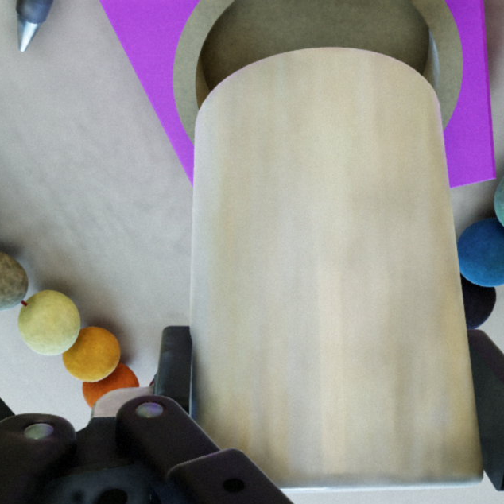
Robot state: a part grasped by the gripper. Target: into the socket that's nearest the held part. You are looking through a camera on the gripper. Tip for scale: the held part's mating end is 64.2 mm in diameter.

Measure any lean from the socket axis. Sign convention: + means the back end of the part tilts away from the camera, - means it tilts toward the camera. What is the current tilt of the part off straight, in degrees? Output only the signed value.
+23
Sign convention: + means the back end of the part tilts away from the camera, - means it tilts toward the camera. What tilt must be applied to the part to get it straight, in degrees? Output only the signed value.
-23
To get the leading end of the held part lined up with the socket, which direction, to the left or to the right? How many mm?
right, 0.5 mm
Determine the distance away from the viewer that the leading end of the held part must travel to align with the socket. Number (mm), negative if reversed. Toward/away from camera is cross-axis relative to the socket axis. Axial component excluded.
0.9
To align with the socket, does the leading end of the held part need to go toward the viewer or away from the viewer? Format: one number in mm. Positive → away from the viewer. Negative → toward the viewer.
0.9
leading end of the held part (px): x=315, y=123
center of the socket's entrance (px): x=315, y=92
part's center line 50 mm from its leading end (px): x=325, y=303
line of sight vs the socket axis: 32°
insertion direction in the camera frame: [0.03, -0.76, 0.65]
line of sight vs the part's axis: 58°
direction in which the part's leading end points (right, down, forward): [-0.02, -0.95, 0.30]
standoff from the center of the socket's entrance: 16.2 mm
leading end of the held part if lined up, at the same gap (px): x=317, y=125
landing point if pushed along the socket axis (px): x=313, y=89
